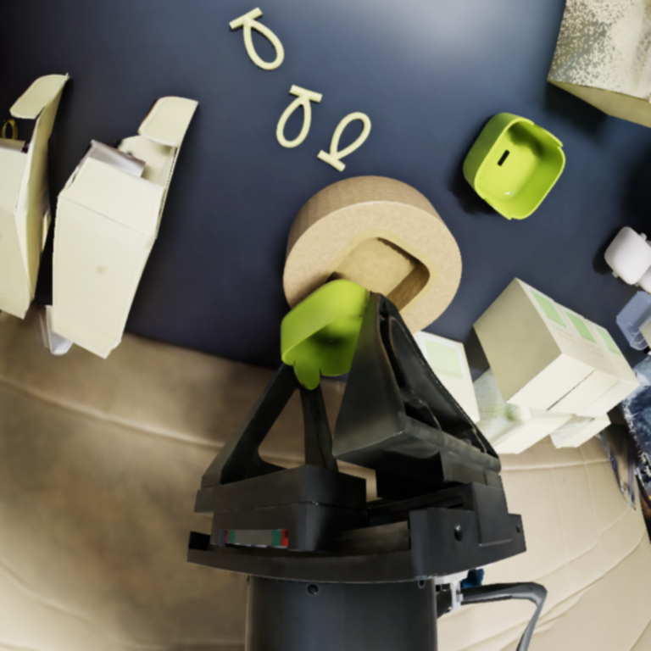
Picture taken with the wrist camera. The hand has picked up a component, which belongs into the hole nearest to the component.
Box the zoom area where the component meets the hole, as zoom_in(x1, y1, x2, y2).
zoom_in(210, 110, 580, 480)
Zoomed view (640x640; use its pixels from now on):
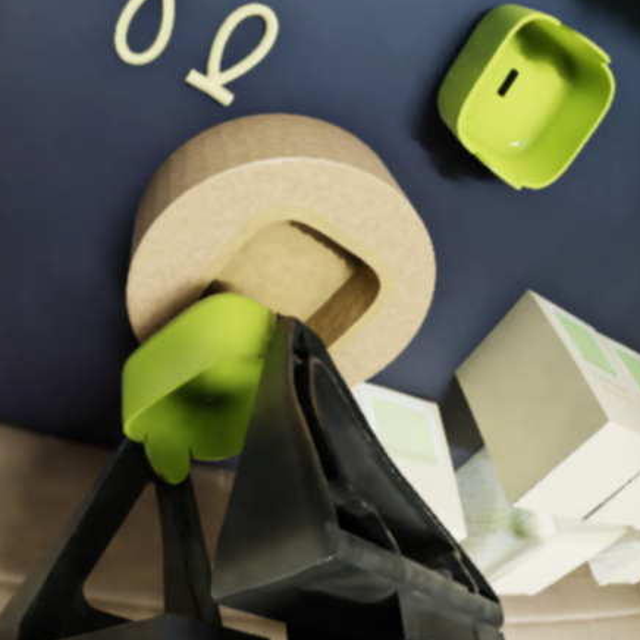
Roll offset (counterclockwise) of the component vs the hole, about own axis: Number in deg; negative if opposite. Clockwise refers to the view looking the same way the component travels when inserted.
-11.3
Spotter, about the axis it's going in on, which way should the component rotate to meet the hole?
Counterclockwise
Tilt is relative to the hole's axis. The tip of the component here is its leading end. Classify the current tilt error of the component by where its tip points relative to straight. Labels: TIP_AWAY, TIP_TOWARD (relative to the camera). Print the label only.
TIP_TOWARD
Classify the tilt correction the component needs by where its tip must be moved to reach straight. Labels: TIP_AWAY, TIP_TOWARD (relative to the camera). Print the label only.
TIP_AWAY
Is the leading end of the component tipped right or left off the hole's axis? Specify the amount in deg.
5.3° left
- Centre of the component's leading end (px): x=213, y=346
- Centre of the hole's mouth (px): x=285, y=304
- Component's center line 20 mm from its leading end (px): x=227, y=410
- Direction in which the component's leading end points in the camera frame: [-0.15, -0.82, 0.55]
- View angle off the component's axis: 54.7°
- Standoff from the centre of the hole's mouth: 11 mm
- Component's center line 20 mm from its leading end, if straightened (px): x=217, y=401
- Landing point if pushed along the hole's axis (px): x=211, y=319
